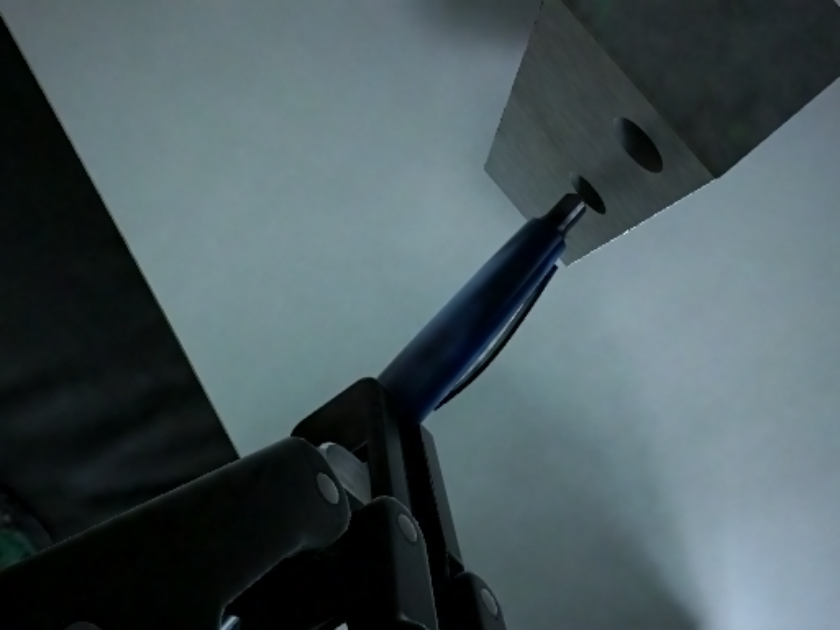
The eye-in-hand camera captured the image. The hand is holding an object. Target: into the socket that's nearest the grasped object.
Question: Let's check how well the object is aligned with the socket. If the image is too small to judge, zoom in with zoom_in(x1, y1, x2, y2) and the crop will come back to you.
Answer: zoom_in(420, 90, 660, 330)
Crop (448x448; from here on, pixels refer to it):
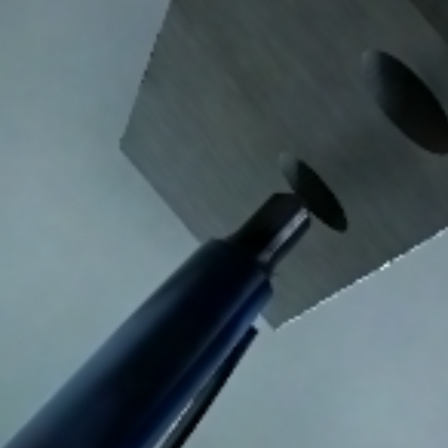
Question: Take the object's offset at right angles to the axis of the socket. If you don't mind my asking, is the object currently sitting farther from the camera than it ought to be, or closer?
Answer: closer
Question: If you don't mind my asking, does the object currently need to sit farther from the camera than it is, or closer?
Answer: farther
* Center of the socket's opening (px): (312, 192)
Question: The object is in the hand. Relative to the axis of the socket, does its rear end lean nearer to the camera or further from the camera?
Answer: Nearer
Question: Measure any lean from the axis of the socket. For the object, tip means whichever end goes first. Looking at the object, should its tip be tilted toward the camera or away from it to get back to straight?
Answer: toward
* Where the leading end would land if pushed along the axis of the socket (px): (319, 185)
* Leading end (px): (299, 202)
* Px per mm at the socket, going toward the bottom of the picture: 8.5
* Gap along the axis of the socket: 0.0030 m
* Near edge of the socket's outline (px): (324, 182)
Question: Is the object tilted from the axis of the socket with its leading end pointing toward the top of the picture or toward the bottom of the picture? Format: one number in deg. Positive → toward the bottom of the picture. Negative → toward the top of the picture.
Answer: -8
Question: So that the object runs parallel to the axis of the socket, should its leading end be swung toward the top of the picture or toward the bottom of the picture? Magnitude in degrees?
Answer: 8 degrees down
